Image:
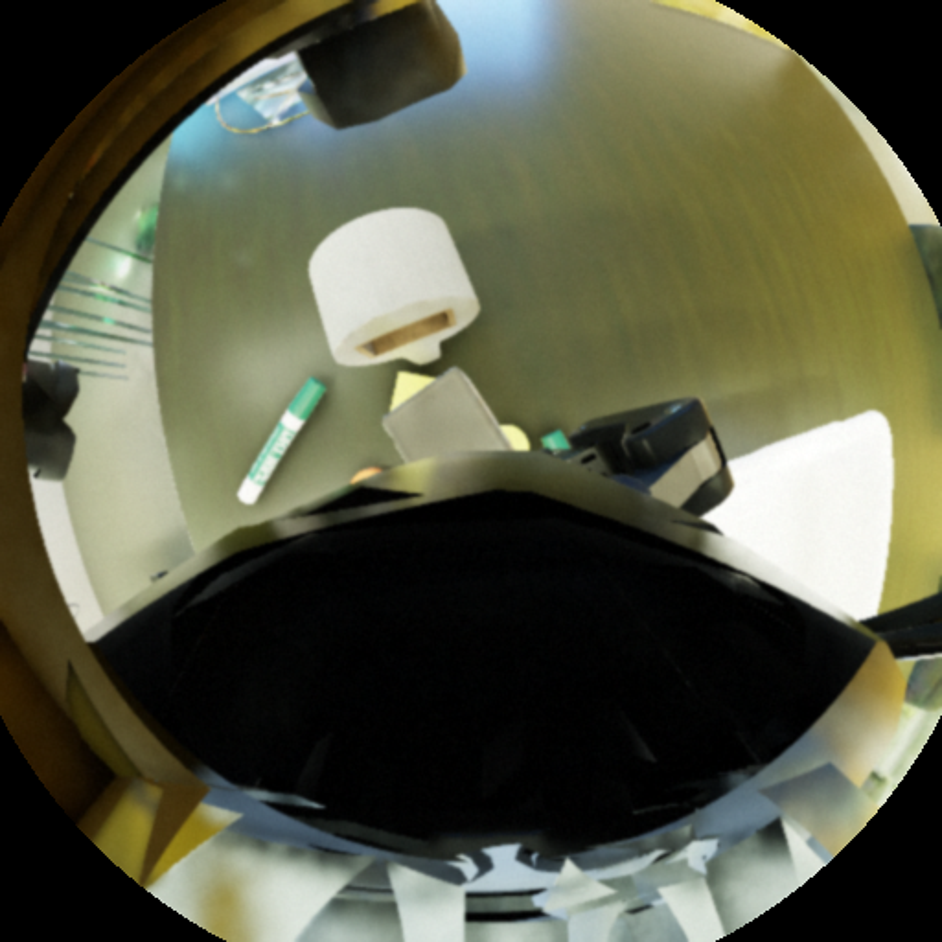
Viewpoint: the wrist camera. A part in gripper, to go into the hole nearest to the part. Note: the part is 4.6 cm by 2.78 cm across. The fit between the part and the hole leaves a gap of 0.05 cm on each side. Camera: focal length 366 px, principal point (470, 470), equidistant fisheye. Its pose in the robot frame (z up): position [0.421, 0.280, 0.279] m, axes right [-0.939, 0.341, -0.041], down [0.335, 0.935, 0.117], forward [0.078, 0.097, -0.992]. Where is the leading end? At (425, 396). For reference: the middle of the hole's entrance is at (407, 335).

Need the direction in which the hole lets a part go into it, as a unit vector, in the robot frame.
[0.00, -1.00, 0.00]

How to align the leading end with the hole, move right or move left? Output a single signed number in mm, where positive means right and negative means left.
2.3

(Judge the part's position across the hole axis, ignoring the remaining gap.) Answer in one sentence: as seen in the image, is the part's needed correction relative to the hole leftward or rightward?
Its needed correction is rightward.

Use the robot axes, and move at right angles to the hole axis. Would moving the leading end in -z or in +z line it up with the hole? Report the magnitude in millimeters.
Unclear from this view: probably between 9.0 mm -z and 4.0 mm +z. I'd look again from closer, or from another side.

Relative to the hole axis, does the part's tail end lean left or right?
Right

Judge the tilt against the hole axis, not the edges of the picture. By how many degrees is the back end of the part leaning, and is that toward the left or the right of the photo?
12°, toward the right.

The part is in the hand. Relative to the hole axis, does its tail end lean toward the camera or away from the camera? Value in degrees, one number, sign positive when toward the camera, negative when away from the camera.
10

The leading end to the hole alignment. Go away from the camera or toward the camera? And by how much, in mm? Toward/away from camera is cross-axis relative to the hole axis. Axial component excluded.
Unclear from this view: somewhere between 2.0 mm toward and 13.0 mm away. I'd look again from closer, or from another side.

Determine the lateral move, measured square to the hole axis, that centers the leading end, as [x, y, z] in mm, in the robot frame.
[-1.6, 0.0, -6.2]

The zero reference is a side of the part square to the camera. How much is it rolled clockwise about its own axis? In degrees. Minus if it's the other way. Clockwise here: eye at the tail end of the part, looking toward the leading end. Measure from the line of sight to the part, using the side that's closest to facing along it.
-10

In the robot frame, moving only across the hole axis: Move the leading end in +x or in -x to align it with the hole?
-x
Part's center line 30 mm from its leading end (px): (455, 444)
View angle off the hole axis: 72°
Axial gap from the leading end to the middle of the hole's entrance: 36.1 mm
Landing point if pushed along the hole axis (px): (402, 333)
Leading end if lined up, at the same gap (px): (429, 396)
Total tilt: 15°
